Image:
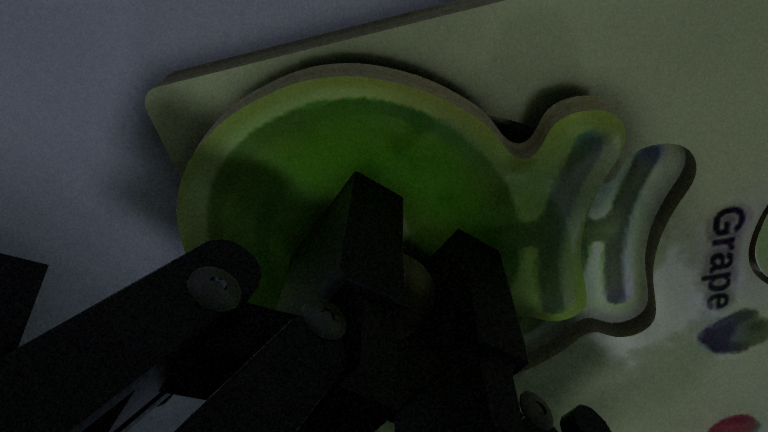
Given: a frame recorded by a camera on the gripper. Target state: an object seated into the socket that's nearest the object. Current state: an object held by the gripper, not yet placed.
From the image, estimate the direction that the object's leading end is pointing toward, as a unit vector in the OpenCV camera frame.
[0.02, -0.61, 0.79]
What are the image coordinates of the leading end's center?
(403, 229)
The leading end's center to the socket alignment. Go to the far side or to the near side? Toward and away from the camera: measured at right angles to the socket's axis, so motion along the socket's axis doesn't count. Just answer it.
far side
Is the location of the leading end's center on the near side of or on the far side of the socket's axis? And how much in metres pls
near side, 0.0127 m
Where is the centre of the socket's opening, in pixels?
(495, 264)
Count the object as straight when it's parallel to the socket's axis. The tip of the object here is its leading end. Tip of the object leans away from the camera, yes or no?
No
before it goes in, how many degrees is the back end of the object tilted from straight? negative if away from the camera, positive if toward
-6°
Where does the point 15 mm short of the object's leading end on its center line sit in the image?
(404, 305)
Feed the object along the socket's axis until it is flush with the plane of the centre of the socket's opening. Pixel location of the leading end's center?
(404, 207)
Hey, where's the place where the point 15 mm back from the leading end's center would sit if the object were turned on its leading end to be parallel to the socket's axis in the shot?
(401, 296)
